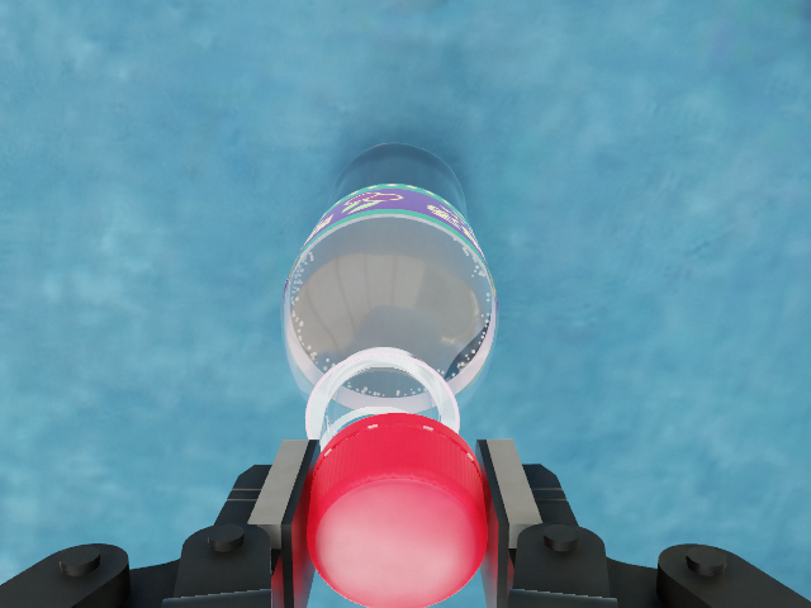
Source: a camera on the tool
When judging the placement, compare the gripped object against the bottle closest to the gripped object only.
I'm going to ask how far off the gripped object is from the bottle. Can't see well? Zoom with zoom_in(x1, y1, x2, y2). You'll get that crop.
zoom_in(250, 290, 530, 570)
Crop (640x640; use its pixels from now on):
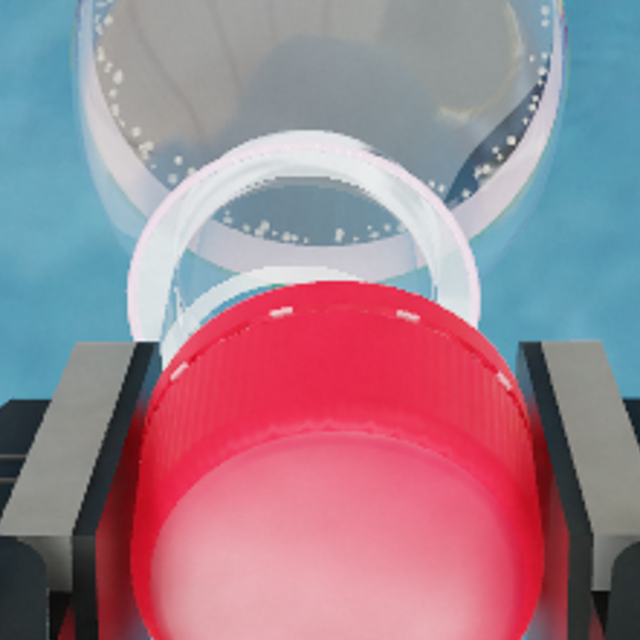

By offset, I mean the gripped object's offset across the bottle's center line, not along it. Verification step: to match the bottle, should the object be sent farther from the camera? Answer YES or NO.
YES

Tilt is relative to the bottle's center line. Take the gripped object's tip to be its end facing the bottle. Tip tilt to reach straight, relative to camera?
4° away from the camera.

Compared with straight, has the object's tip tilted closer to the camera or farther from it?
Closer to the camera.
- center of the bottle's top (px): [297, 395]
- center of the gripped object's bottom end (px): [337, 445]
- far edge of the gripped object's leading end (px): [327, 598]
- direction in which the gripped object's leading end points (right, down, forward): [-0.01, -0.40, 0.92]
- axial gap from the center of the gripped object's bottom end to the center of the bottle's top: 0.011 m
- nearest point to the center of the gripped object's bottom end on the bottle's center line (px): [291, 468]
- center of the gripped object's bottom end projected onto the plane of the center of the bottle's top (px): [339, 374]
